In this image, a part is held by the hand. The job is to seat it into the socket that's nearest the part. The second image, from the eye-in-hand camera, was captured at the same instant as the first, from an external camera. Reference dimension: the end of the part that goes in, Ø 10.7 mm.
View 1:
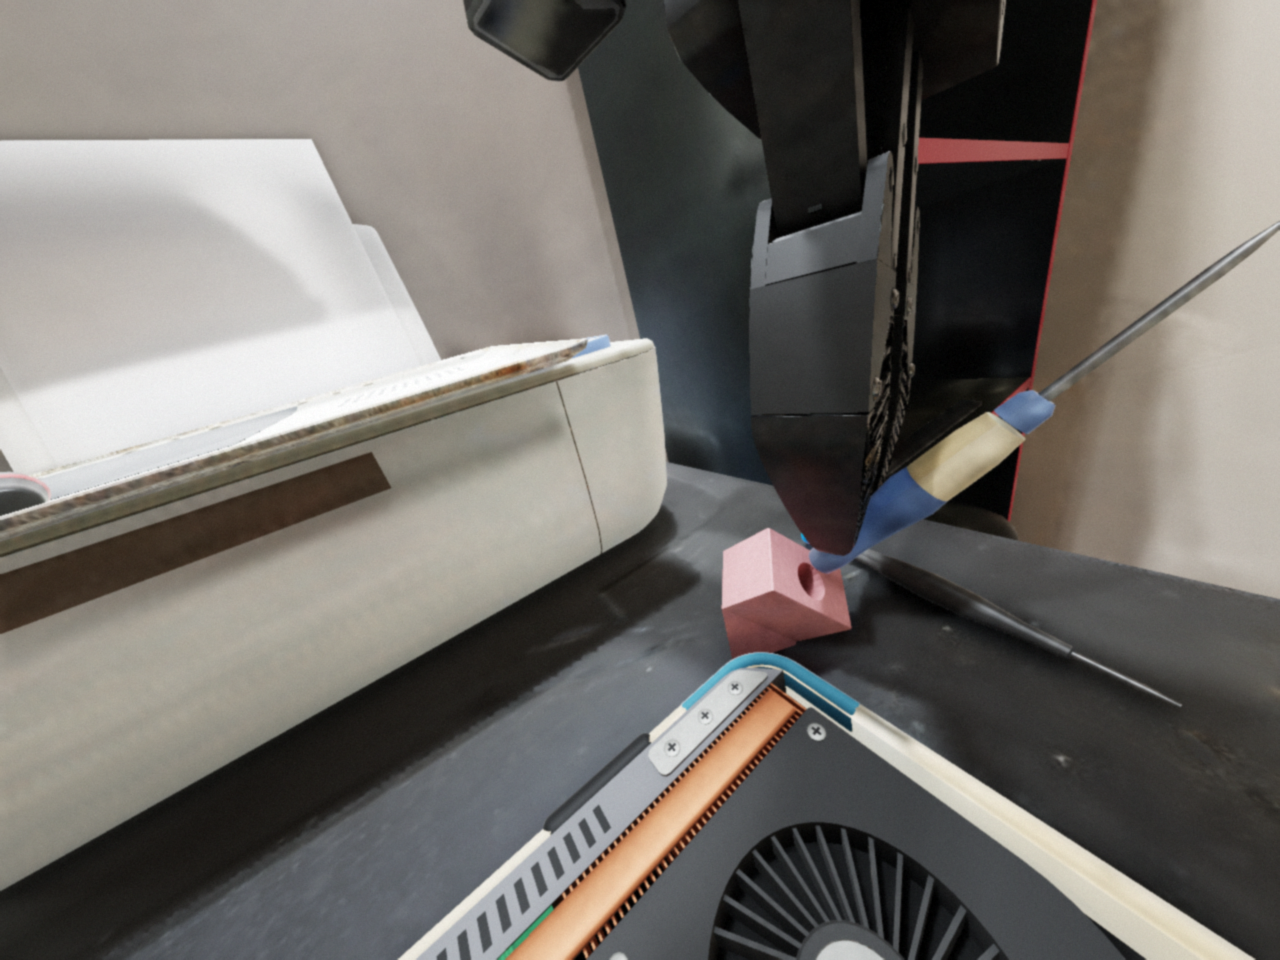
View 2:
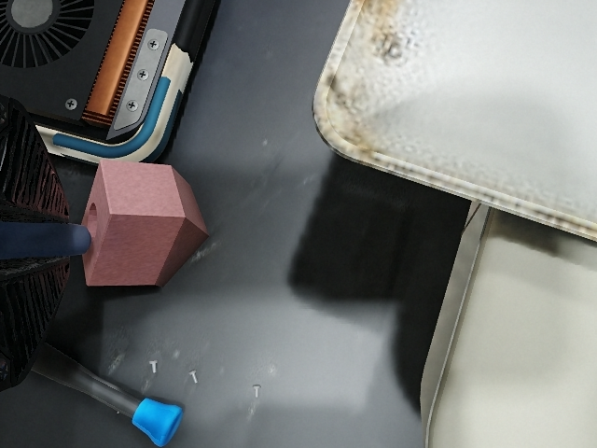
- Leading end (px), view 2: [88, 239]
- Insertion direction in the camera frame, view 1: [-0.52, 0.48, 0.71]
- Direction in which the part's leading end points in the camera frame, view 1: [-0.40, 0.65, 0.64]
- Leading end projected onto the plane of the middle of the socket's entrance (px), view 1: [812, 566]
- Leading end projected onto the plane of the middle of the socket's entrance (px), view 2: [93, 239]
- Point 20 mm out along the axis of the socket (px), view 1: [866, 561]
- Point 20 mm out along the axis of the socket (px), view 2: [26, 219]
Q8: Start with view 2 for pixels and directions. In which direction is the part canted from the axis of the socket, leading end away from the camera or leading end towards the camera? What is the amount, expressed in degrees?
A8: Away, 12 deg
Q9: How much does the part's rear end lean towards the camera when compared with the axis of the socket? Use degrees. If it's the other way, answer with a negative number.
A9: 12
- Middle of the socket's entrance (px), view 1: [811, 580]
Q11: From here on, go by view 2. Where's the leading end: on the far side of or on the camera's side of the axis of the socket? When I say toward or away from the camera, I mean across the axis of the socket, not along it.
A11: Camera's side
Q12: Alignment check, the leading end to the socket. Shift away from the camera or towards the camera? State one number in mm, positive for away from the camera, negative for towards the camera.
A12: 2.9
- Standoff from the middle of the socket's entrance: 1.6 mm
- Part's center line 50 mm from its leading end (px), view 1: [947, 468]
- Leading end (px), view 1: [815, 564]
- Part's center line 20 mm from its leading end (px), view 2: [25, 239]
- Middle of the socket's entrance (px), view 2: [92, 222]
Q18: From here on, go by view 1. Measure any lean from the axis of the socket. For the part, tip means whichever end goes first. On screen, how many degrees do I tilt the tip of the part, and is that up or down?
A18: 12°, up
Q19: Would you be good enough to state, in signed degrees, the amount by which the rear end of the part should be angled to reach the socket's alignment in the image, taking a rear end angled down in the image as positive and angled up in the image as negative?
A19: +12°
